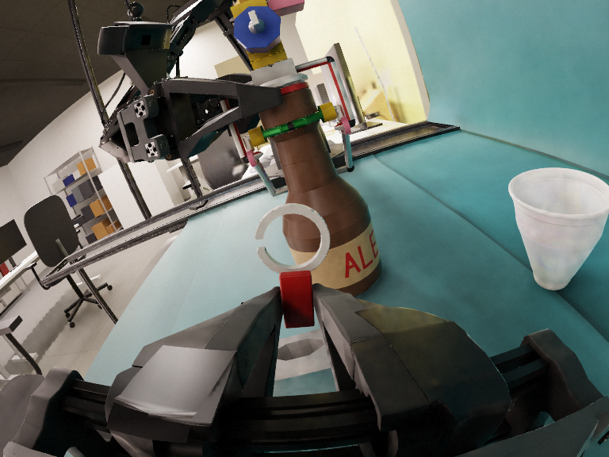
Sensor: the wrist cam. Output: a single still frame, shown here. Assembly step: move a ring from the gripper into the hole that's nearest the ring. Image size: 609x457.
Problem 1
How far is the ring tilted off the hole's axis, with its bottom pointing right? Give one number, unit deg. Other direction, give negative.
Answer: -16.1

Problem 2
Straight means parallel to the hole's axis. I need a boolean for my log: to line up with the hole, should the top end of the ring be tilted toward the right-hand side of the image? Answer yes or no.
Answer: no

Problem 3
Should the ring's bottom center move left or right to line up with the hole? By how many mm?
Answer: Left, 8 mm

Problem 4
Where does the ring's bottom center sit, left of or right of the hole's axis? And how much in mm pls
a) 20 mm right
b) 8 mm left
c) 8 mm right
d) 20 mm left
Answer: c

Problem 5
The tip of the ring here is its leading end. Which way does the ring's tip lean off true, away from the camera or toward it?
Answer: Toward

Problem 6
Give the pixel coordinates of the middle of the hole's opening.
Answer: (297, 349)

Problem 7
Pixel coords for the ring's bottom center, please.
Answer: (299, 321)

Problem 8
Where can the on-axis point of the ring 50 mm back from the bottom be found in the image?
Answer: (290, 222)

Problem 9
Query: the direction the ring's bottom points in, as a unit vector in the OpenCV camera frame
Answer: [0.07, 0.95, 0.31]

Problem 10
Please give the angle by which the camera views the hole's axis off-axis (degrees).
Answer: 45.3°

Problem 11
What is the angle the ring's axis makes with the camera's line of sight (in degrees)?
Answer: 53.7°

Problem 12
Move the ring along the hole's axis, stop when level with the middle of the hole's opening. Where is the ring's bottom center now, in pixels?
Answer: (311, 346)
